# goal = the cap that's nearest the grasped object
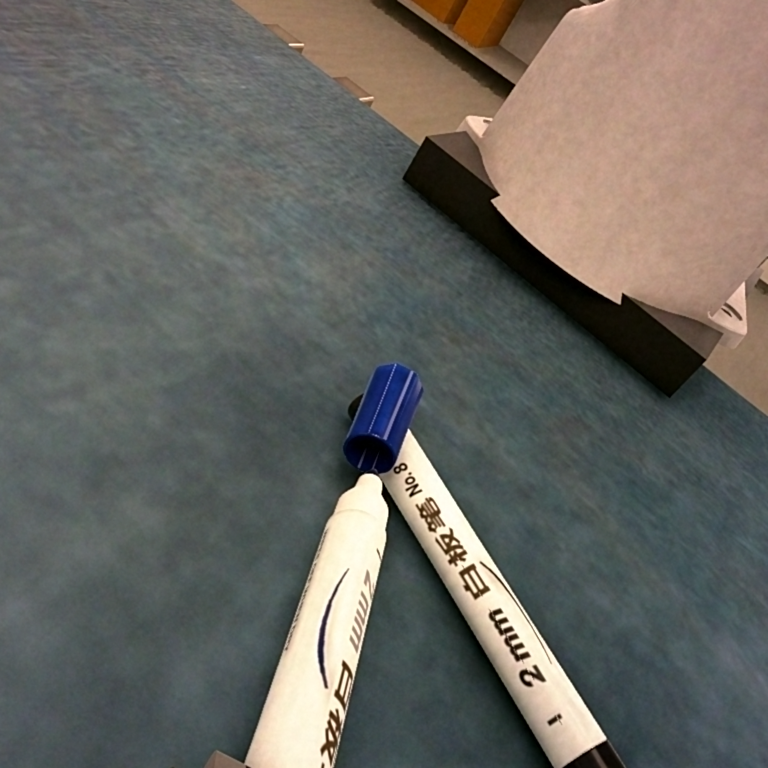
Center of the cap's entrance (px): (369,454)
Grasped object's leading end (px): (373,471)
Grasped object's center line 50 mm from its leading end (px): (335,604)
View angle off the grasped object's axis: 36°
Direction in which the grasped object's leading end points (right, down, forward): [0.15, -0.47, 0.87]
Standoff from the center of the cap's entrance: 2.5 mm
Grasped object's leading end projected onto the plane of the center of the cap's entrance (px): (376,464)

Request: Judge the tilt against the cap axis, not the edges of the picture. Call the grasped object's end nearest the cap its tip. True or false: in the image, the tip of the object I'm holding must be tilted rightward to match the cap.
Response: True

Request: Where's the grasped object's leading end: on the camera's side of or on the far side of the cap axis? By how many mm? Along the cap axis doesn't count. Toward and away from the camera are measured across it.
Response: Far side, 2.7 mm

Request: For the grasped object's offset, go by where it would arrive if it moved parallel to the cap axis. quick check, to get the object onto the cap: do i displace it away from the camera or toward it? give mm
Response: toward the camera, 2.7 mm

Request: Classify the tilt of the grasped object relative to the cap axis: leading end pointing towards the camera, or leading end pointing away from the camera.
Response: Away

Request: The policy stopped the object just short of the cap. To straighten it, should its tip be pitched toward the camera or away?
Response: Its tip should be pitched toward the camera.

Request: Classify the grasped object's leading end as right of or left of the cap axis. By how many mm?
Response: Right, 2.7 mm

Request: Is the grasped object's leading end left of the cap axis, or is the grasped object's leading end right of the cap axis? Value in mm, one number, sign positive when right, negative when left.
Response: 2.7
